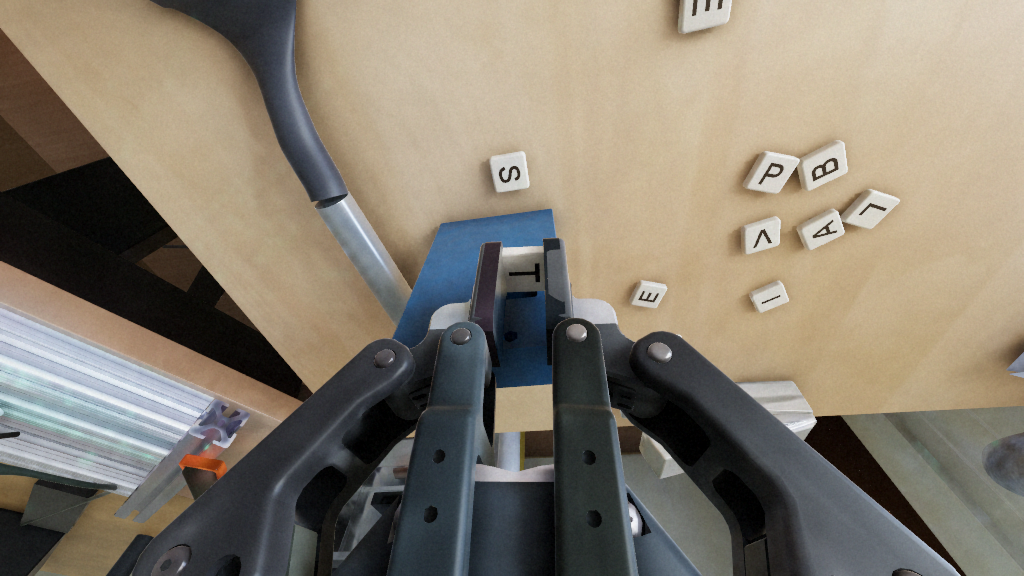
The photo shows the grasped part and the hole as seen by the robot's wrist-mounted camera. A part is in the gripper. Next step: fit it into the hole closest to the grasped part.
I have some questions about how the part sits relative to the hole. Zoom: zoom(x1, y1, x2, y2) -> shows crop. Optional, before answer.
zoom(440, 190, 590, 340)
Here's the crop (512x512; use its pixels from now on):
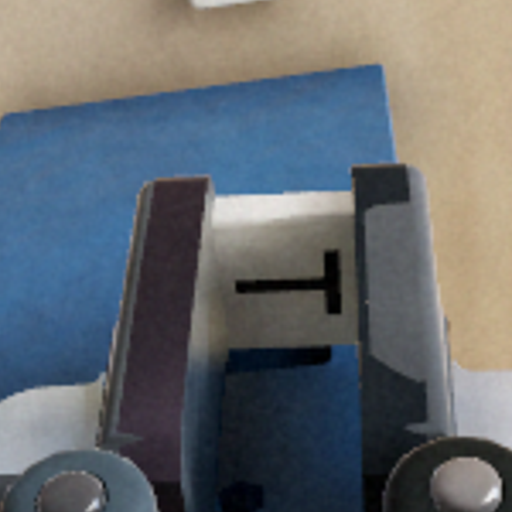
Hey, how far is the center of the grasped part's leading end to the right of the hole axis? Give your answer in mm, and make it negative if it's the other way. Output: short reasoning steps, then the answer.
Leading end at (292, 338), hole at (246, 357)
Gap along the axis ≈ 4.5 mm
Pushed straight in, it lands at (297, 368)
Its miss has a component of 48.1 px right
Scale that way ≈ 8.5 px/mm
Offset = 48.1 / 8.5 = 5.7 mm
So: +5.7
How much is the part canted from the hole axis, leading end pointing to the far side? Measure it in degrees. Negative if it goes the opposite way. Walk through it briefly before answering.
If it were straight, the part would be seen about 52° from end-on
It's seen about 47° from end-on
Its back end leans 52 - 47 = 5° to the near side, so its leading end points to the far side
So: +5
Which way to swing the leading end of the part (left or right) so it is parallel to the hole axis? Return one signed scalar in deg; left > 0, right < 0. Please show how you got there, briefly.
Leading end at (292, 338)
10 mm back along its center line: (287, 270)
If it were straight, that would be at (280, 266)
The difference has a component of 6.2 px right
At about 9.22 px/mm, that's 6.2 / 9.22 = 0.7 mm
Its back end leans asin(0.7 / 10) = 4° that way, so its leading end points left
So: -4
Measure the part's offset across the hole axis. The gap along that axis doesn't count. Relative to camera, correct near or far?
Far
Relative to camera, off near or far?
Near
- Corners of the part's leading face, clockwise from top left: (212, 328), (374, 322), (375, 347), (210, 353)
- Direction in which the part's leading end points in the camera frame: [0.08, 0.73, 0.68]
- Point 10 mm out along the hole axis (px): (232, 289)
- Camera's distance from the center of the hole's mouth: 13.9 cm
